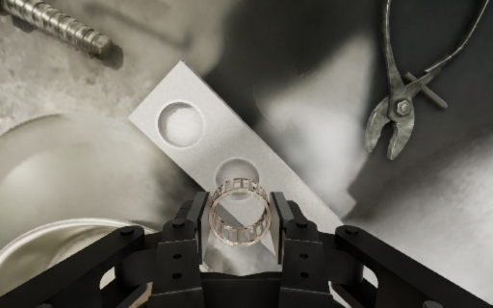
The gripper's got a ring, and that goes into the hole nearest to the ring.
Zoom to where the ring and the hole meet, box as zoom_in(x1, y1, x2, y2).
zoom_in(160, 90, 330, 260)
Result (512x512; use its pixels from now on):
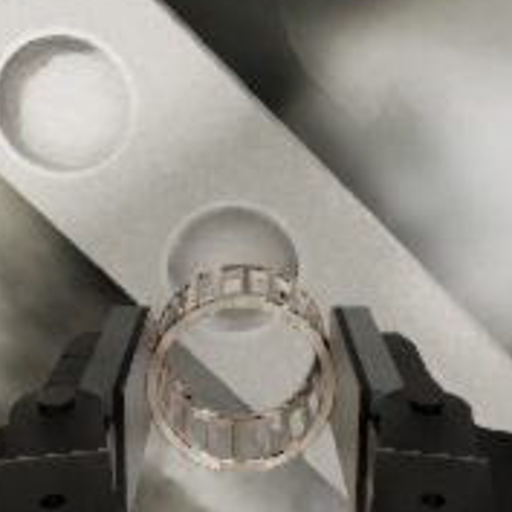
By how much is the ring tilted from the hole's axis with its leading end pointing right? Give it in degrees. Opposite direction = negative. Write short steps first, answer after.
Leading end at [241, 345]
10 mm back along its center line: [241, 367]
If it were straight, that would be at [240, 367]
The difference has a component of 0.9 px right
At about 5.46 px/mm, that's 0.9 / 5.46 = 0.2 mm
Its tail end leans asin(0.2 / 10) = 1° that way, so its leading end points left
Final answer: -1
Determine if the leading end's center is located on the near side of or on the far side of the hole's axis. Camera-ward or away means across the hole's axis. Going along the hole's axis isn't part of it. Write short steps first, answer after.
Leading end at [241, 345], hole at [233, 270]
Gap along the axis ≈ 79.8 mm
Pushed straight in, it lands at [245, 235]
Its miss has a component of 35.7 px to the near side
Scale that way ≈ 3.34 px/mm
Offset = 35.7 / 3.34 = 10.7 mm
Final answer: Near side
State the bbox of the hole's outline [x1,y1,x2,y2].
[167, 206, 298, 332]
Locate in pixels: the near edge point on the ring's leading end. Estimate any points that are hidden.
[246, 263]
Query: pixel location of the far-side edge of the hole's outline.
[229, 332]
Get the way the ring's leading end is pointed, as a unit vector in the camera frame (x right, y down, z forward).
[-0.02, -0.22, 0.98]
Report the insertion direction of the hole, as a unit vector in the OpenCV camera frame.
[-0.01, -0.22, 0.98]
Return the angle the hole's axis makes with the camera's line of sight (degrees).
18 deg
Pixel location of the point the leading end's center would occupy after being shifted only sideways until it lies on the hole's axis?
[223, 396]
